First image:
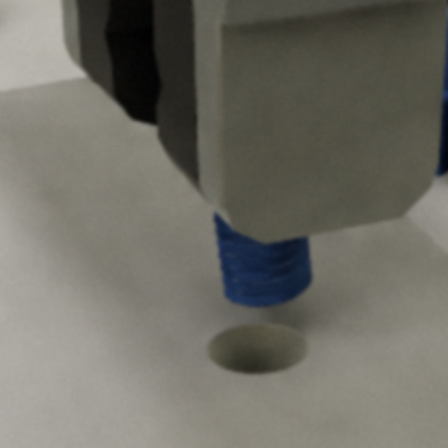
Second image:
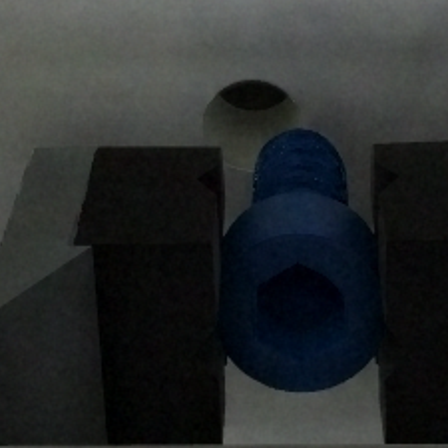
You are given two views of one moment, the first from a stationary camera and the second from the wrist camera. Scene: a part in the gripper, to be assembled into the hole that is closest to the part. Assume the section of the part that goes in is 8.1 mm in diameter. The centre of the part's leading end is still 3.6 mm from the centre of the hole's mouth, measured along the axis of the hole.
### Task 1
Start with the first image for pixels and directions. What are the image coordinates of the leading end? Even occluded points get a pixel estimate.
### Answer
[268, 284]

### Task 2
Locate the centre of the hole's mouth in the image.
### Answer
[258, 346]

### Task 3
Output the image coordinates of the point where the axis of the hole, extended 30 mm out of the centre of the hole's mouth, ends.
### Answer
[244, 25]

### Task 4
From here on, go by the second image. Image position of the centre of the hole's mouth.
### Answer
[252, 126]

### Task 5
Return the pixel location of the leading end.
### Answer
[299, 172]

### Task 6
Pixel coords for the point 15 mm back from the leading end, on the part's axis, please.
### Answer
[299, 241]

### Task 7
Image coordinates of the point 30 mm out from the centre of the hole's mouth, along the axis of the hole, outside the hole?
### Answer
[246, 300]

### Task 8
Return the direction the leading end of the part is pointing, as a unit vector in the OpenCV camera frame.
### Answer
[0.06, -0.23, 0.97]

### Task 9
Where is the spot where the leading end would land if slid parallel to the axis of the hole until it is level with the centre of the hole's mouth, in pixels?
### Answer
[299, 154]

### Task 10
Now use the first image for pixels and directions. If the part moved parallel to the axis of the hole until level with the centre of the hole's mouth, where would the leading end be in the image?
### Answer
[269, 319]

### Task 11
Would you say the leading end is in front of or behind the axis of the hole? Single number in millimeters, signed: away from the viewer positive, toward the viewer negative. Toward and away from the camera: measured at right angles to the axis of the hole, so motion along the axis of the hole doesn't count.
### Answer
5

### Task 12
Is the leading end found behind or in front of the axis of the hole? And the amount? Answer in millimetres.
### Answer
Behind, 5 mm

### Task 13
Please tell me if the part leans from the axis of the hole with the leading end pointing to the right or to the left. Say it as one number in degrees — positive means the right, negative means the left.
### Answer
4.3

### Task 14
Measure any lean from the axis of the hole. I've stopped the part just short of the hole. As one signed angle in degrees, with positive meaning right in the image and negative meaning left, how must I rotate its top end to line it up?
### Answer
4.3°

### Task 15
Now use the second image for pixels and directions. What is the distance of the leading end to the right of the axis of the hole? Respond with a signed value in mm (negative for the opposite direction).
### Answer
4
